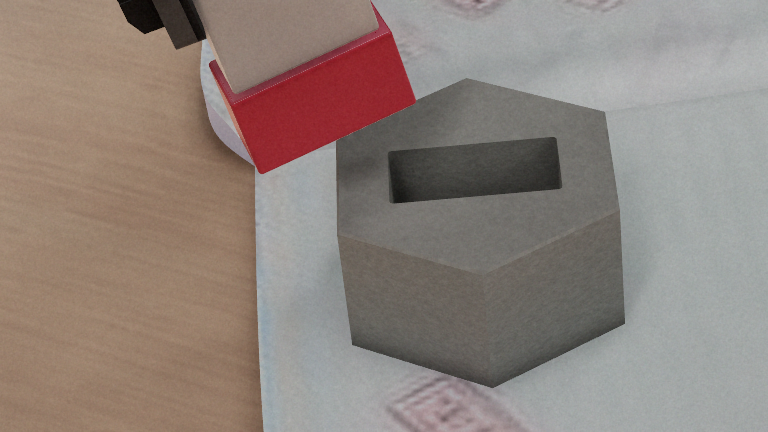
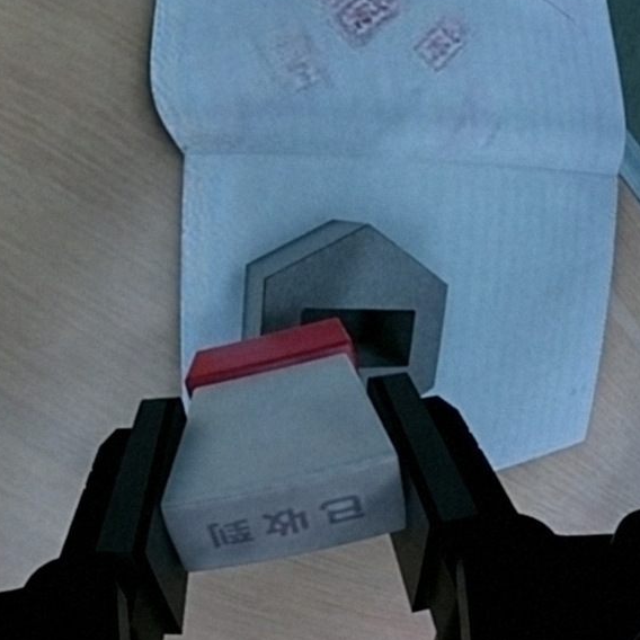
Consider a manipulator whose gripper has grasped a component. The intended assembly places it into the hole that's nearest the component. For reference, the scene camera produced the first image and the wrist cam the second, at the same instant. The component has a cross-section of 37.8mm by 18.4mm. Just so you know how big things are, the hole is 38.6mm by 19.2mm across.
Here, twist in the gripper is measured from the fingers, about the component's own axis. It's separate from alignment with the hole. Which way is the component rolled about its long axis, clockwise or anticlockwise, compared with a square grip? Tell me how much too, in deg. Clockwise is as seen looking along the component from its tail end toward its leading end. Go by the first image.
8° anticlockwise
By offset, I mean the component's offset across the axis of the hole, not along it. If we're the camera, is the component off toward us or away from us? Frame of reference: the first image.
toward us
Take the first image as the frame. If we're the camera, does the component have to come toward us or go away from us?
away from us
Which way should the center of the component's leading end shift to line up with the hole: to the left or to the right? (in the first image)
Right
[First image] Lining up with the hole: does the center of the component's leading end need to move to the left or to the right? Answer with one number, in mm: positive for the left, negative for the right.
-31.2
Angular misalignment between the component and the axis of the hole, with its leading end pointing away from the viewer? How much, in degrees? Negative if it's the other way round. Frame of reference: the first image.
2
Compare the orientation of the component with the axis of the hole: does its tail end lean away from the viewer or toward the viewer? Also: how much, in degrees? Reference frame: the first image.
2° toward
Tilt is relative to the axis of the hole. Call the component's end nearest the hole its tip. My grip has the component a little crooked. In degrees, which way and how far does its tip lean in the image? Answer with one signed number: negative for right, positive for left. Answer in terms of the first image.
-11°
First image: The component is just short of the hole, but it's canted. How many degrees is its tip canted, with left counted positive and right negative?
-11°
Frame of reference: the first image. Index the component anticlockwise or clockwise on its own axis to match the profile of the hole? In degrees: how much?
18° clockwise
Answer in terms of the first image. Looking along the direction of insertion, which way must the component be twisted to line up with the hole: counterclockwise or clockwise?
clockwise
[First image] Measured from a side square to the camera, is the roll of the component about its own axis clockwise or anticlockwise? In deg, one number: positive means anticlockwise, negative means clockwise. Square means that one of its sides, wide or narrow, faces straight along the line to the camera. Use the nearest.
5
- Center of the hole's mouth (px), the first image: (473,169)
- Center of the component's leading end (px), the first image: (326,118)
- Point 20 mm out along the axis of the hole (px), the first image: (467,98)
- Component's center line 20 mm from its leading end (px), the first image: (299,49)
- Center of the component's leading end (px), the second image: (274,366)
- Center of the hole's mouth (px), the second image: (358,339)
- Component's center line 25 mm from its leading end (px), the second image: (277,407)
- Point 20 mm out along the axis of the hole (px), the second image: (385,358)
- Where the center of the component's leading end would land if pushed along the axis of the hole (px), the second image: (259,345)
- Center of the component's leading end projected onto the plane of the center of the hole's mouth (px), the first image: (336,188)
